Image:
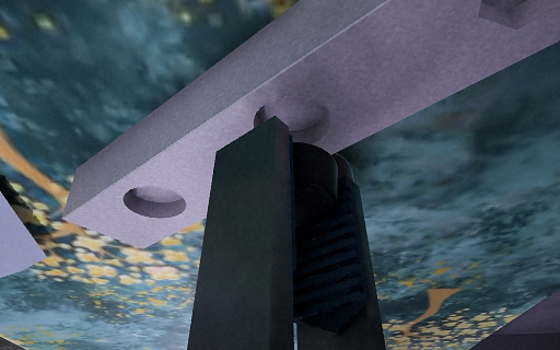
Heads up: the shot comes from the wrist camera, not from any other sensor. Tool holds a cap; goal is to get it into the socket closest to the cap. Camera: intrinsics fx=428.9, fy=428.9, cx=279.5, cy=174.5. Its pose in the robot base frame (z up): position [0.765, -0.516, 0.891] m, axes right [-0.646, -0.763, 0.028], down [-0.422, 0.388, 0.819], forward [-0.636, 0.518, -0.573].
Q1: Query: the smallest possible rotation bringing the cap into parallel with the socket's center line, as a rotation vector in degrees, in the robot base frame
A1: [4, -3, 0]

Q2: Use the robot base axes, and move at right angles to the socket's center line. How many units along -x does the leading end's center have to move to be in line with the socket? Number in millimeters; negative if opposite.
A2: 1.6

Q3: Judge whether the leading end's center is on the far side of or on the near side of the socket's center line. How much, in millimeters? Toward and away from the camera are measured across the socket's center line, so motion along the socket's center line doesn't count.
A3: 2.0 mm to the near side

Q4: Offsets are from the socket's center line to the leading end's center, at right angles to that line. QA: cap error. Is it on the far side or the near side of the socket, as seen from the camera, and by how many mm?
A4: Near side, 2.0 mm

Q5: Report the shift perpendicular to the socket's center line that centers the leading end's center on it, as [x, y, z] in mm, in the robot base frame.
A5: [-1.6, 1.2, 0.0]

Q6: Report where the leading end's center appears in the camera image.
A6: [295, 168]

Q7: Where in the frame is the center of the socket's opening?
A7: [292, 123]

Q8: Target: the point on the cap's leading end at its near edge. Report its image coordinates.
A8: [293, 141]

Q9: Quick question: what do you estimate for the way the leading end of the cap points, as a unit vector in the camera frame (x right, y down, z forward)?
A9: [0.06, -0.82, 0.58]

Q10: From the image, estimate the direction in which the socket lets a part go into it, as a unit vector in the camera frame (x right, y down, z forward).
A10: [-0.03, -0.82, 0.57]

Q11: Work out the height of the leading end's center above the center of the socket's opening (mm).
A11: 20.1

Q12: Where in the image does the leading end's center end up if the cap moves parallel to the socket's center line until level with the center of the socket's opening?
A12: [292, 119]

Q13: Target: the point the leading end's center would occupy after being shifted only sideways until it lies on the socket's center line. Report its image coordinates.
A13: [295, 171]
